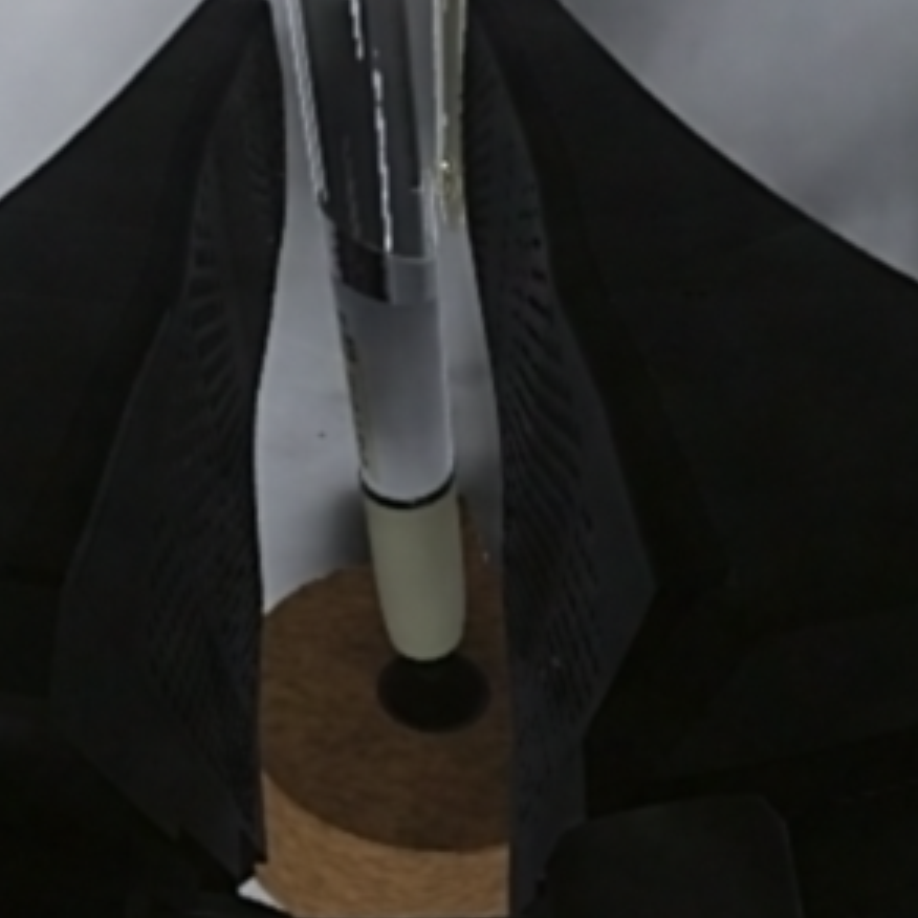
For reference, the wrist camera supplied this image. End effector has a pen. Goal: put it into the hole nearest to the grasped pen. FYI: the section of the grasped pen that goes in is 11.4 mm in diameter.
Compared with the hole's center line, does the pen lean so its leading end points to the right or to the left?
right
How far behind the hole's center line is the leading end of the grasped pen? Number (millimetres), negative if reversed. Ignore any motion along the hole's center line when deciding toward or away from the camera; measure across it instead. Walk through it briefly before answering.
Leading end at (431, 672), hole at (434, 689)
Gap along the axis ≈ 1.1 mm
Pushed straight in, it lands at (430, 676)
Its miss has a component of 12.3 px away from the viewer
Scale that way ≈ 4.7 px/mm
Offset = 12.3 / 4.7 = 2.6 mm
So: 2.6
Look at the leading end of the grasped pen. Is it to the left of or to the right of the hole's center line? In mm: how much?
1.0 mm left
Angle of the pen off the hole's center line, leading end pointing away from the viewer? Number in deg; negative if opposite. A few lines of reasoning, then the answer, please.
Leading end at (431, 672)
50 mm back along its center line: (409, 492)
If it were straight, that would be at (477, 447)
The difference has a component of 47.6 px toward the viewer
At about 5.0 px/mm, that's 47.6 / 5.0 = 9.5 mm
Its tail end leans asin(9.5 / 50) = 11° that way, so its leading end points away from the viewer
So: 11
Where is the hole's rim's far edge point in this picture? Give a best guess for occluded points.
(441, 655)
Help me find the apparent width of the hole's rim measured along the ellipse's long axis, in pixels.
99
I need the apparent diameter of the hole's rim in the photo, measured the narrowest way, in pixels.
73
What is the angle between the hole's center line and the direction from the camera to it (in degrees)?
37
